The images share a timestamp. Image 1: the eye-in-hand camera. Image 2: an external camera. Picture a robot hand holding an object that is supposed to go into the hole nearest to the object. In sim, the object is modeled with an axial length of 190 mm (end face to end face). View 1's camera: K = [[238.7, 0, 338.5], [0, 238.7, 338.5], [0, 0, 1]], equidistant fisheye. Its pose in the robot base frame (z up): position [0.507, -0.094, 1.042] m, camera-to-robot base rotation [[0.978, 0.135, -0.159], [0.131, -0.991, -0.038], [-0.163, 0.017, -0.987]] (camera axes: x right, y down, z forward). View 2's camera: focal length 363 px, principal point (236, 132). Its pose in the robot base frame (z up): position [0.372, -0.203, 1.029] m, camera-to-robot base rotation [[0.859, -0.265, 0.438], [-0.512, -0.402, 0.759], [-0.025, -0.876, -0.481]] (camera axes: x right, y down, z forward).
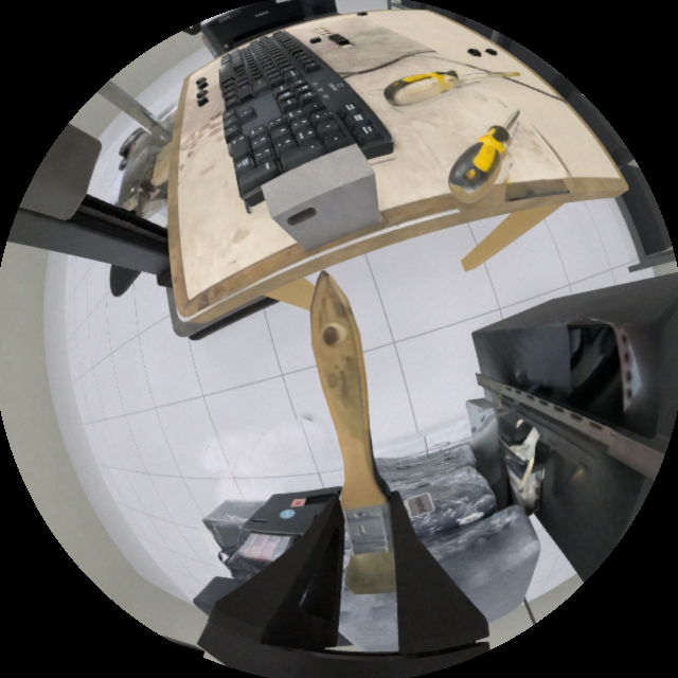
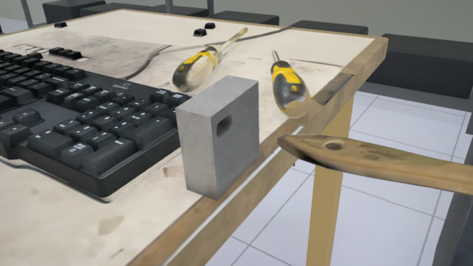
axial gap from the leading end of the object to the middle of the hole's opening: 34.7 mm
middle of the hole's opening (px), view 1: (301, 216)

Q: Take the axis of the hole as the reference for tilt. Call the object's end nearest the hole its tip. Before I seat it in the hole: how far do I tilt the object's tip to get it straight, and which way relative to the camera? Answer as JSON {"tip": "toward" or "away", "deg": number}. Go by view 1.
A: {"tip": "toward", "deg": 8}

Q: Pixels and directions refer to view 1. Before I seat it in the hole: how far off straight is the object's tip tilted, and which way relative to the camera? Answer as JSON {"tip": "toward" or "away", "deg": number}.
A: {"tip": "away", "deg": 8}
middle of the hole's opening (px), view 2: (224, 126)
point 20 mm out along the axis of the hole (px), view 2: (254, 133)

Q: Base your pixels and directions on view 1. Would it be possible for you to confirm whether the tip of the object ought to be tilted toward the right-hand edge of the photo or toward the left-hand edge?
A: It ought to be tilted toward the left-hand edge.

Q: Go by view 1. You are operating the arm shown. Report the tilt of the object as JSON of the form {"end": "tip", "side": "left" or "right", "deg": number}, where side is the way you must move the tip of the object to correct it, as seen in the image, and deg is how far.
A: {"end": "tip", "side": "left", "deg": 9}
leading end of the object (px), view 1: (323, 271)
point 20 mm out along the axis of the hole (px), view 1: (313, 246)
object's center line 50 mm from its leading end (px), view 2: (369, 157)
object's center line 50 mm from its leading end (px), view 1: (342, 372)
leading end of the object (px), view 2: (278, 140)
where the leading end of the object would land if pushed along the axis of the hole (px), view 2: (224, 126)
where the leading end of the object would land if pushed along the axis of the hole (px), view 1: (302, 216)
